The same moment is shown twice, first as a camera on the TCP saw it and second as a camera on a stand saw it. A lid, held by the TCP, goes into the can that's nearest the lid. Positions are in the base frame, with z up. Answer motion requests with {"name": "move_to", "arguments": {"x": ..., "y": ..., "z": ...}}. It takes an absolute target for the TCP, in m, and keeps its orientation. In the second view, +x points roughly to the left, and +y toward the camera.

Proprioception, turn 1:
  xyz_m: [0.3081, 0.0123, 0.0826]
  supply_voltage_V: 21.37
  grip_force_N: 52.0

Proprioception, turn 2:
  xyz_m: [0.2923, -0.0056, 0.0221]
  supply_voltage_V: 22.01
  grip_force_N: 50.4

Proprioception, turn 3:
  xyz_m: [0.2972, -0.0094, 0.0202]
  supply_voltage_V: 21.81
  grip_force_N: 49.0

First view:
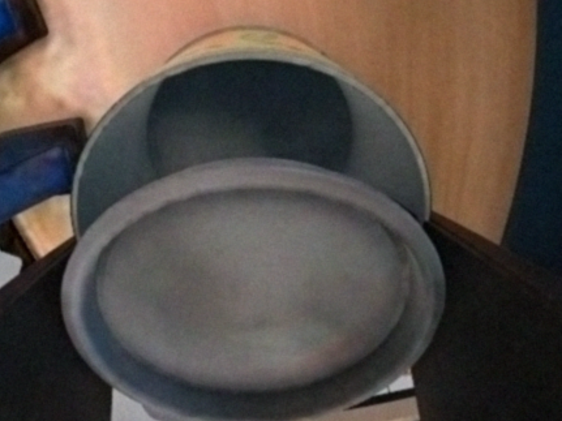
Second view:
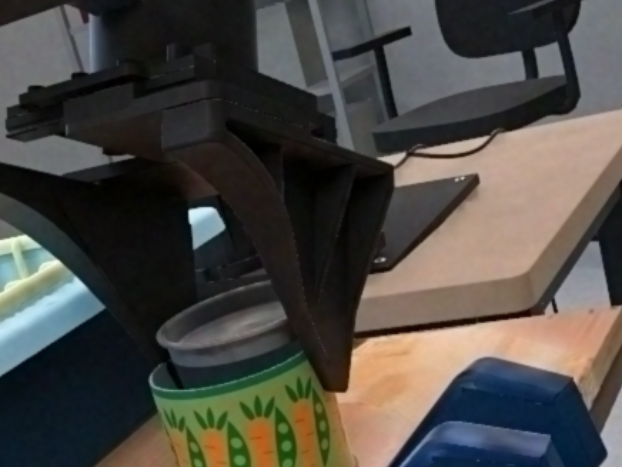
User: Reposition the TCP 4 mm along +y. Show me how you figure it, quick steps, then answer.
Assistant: Now at [0.2972, -0.0094, 0.0202]
Move by [0.0000, 0.0040, 0.0000]
x: 0.2972 + 0.0000 = 0.2972
y: -0.0094 + 0.0040 = -0.0054
z: 0.0202 + 0.0000 = 0.0202
So: {"name": "move_to", "arguments": {"x": 0.2972, "y": -0.0054, "z": 0.0202}}
